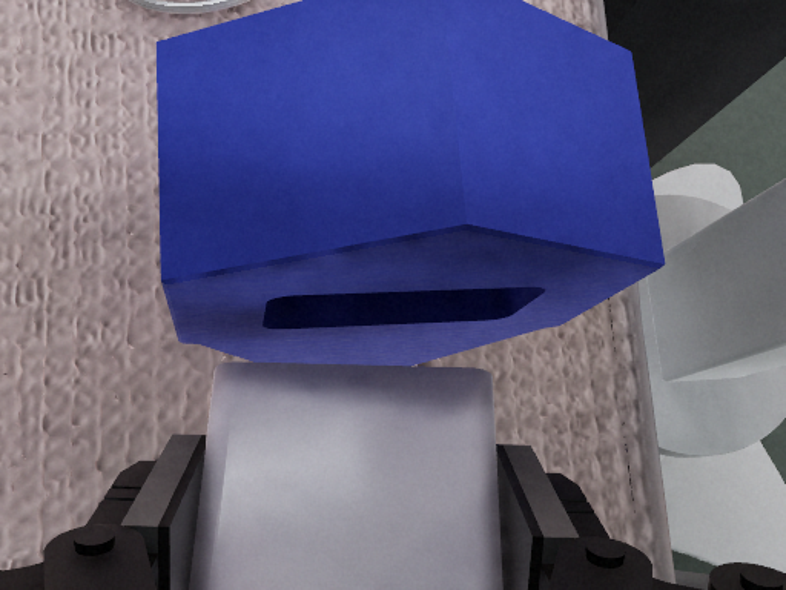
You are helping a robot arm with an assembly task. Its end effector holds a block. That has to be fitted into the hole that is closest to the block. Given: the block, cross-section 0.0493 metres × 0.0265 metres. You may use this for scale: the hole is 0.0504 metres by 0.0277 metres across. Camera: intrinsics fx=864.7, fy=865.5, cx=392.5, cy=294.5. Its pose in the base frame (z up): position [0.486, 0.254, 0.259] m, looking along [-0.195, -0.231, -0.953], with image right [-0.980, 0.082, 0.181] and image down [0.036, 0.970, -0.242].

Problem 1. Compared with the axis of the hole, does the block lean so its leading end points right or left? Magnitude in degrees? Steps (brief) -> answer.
Leading end at [354, 393]
30 mm back along its center line: [348, 558]
If it were straight, that would be at [366, 561]
The difference has a component of 15.5 px left
At about 5.75 px/mm, that's 15.5 / 5.75 = 2.7 mm
Its rear end leans asin(2.7 / 30) = 5° that way, so its leading end points right
=> Right, 5°
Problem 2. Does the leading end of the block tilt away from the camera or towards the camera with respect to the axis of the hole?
Away
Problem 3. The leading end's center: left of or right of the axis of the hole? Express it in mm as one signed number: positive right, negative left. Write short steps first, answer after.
Leading end at [354, 393], hole at [400, 309]
Gap along the axis ≈ 14.8 mm
Pushed straight in, it lands at [348, 316]
Its miss has a component of 51.8 px left
Scale that way ≈ 5.3 px/mm
Offset = 51.8 / 5.3 = 9.8 mm
=> -9.8
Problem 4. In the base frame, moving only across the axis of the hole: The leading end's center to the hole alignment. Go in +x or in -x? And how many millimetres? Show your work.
Move right ≈ 9.8 mm, along [-0.98, 0.00, 0.18]
Move away from the camera ≈ -2.7 mm, along [-0.18, 0.00, -0.98]
x: 9.8 × -0.98 + -2.7 × -0.18 = -9.1 mm
=> -x, 9.1 mm
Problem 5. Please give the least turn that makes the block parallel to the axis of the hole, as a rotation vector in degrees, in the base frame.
[-14, 0, 8]
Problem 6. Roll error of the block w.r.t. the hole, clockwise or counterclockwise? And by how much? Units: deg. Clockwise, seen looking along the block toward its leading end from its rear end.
Counterclockwise, 8°
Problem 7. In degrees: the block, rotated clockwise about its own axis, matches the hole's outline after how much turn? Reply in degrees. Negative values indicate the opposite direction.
8
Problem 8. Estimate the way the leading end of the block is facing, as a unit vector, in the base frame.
[-0.13, -0.96, -0.24]
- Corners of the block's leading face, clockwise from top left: [210, 361], [496, 368], [477, 421], [230, 416]
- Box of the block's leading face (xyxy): [210, 361, 496, 421]
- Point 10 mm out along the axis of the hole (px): [404, 362]
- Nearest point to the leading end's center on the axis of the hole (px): [406, 387]
